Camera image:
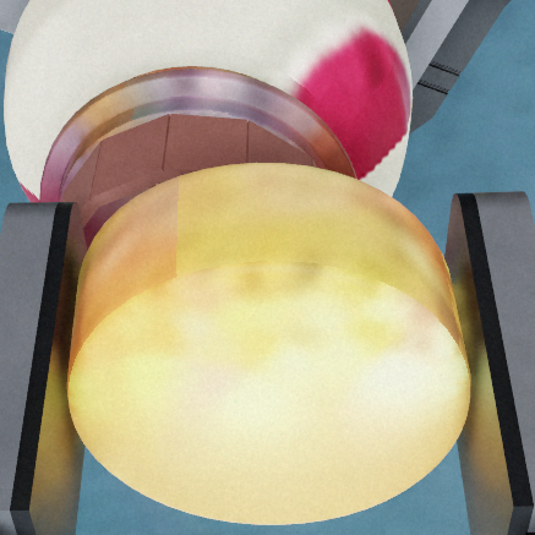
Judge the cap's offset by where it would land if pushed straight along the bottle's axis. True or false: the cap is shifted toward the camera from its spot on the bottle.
True
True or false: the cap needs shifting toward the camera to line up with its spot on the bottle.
False
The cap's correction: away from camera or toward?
Away from the camera.
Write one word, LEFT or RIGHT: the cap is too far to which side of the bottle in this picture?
RIGHT
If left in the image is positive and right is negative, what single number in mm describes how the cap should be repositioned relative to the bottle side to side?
+7.0 mm
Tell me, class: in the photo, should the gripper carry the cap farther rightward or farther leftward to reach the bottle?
It should carry it farther leftward.
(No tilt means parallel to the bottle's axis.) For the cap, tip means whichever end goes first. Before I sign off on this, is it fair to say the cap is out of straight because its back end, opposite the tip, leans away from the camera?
Yes
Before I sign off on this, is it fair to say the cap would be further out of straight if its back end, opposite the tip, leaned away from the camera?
Yes
